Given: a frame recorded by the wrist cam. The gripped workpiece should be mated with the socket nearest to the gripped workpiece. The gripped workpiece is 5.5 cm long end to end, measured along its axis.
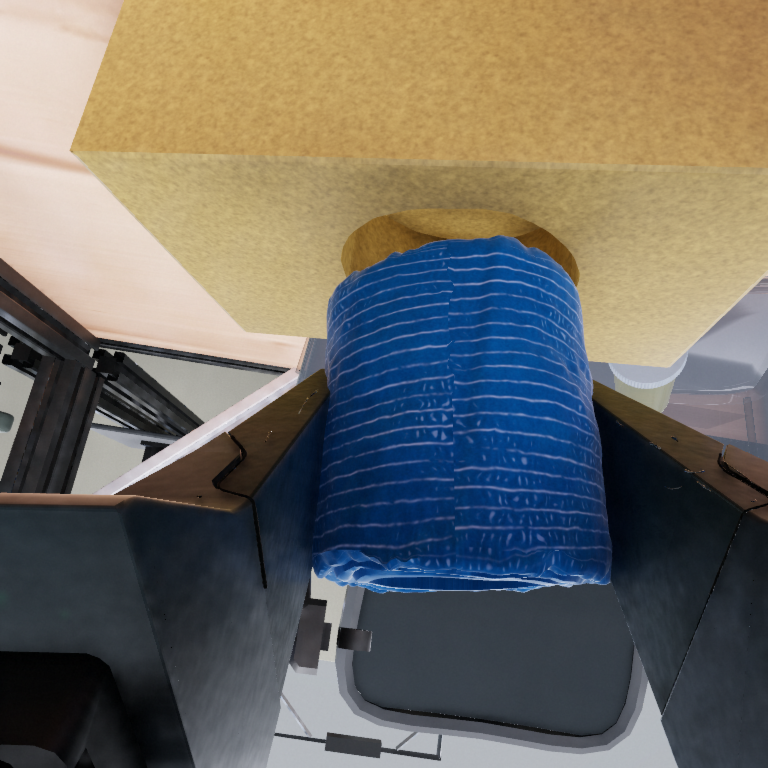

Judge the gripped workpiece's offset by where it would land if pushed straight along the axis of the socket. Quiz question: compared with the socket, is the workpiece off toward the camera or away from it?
Toward it
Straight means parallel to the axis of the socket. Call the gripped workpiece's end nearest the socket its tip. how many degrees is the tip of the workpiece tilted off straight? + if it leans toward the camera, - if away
-6°
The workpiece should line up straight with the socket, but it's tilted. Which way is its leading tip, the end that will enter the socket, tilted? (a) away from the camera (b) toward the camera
a
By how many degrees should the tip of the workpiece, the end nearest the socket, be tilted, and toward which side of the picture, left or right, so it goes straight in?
7° to the right
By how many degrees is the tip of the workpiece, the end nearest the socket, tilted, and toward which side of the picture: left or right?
7° to the left
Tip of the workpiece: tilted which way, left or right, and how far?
7° to the left
